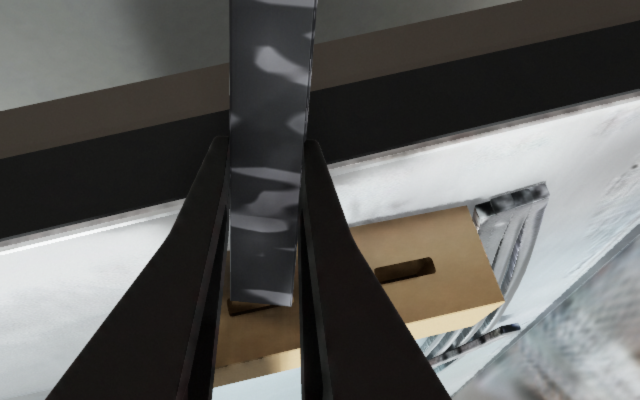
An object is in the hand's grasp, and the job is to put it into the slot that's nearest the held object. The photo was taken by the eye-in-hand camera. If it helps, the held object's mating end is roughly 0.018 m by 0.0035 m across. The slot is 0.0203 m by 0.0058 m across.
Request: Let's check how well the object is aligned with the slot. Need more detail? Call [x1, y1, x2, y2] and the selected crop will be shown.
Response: [110, 100, 370, 360]
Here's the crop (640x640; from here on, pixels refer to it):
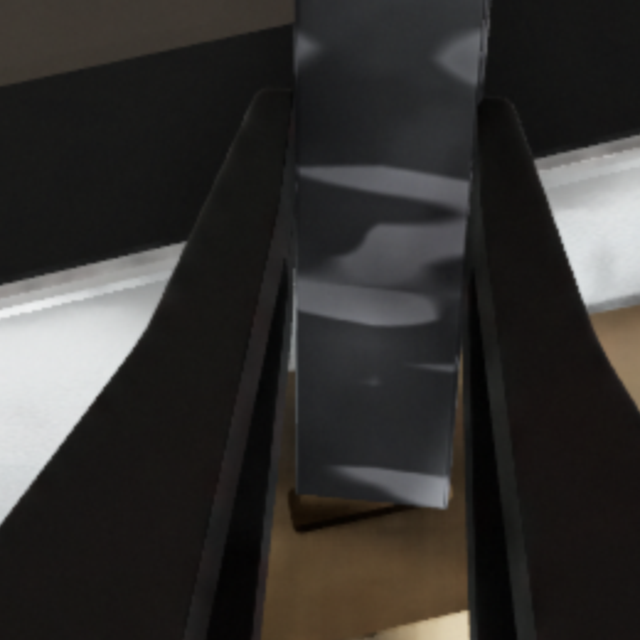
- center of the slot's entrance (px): (370, 495)
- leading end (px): (373, 493)
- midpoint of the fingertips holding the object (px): (385, 127)
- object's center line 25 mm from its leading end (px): (379, 340)
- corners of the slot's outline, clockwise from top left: (285, 490), (444, 457), (454, 500), (293, 534)
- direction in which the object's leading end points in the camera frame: [-0.09, 0.77, 0.63]
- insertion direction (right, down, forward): [-0.11, 0.45, 0.89]
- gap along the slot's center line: 9.2 mm
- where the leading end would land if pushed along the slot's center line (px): (371, 514)
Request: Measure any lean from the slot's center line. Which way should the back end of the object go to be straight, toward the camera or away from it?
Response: Toward the camera, by 23°.
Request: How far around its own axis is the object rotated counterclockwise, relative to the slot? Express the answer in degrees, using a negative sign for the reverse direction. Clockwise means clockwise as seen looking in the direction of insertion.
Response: -20
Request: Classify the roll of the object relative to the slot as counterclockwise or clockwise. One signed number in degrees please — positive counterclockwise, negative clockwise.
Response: -20
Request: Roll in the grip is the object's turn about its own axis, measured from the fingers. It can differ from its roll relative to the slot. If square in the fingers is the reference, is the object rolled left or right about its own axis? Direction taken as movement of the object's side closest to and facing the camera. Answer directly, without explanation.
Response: left
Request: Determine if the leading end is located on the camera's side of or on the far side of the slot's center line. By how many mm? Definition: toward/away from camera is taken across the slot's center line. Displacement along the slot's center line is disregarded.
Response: camera's side, 2.5 mm
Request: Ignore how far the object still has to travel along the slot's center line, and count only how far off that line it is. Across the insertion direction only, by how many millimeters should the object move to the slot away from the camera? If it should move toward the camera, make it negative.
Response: +2.5 mm
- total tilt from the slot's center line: 23 degrees
